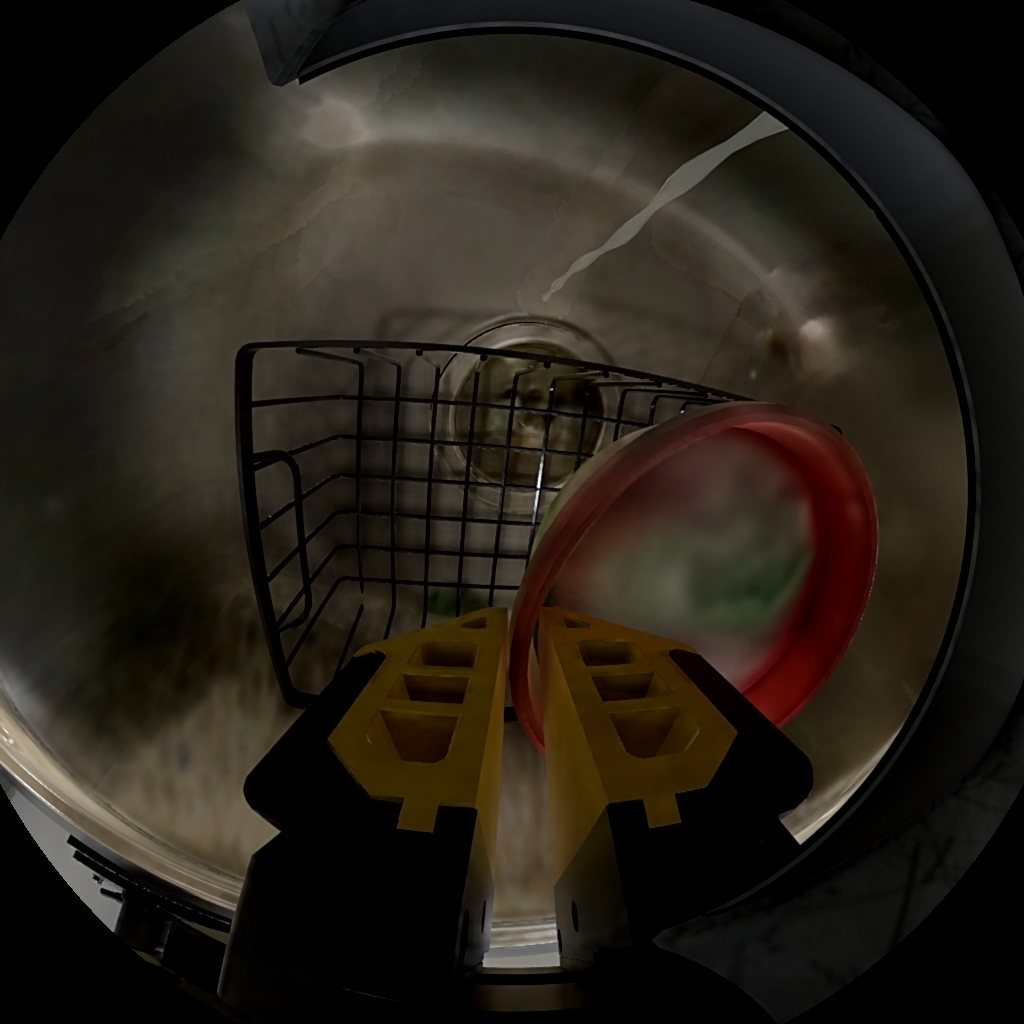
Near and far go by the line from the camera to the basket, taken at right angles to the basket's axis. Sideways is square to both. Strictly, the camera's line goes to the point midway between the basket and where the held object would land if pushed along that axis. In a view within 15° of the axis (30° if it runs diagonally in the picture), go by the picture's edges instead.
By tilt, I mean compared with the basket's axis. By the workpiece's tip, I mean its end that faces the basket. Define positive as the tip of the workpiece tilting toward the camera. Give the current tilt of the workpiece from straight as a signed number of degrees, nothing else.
-4.5
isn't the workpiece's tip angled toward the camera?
no
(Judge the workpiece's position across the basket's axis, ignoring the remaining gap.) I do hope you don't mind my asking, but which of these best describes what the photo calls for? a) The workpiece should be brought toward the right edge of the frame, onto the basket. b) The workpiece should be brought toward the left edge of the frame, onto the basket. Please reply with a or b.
b
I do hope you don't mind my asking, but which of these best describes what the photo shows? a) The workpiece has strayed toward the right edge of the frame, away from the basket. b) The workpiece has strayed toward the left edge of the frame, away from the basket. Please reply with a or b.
a
